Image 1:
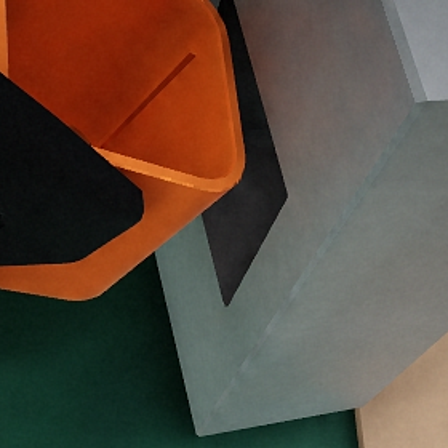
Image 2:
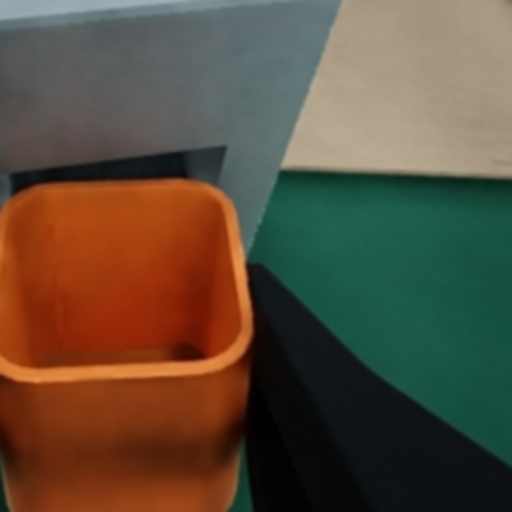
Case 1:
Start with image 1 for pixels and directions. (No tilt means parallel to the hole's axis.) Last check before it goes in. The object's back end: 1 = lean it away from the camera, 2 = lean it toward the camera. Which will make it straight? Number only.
1
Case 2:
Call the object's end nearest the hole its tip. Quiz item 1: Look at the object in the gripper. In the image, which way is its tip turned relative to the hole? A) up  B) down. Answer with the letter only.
B
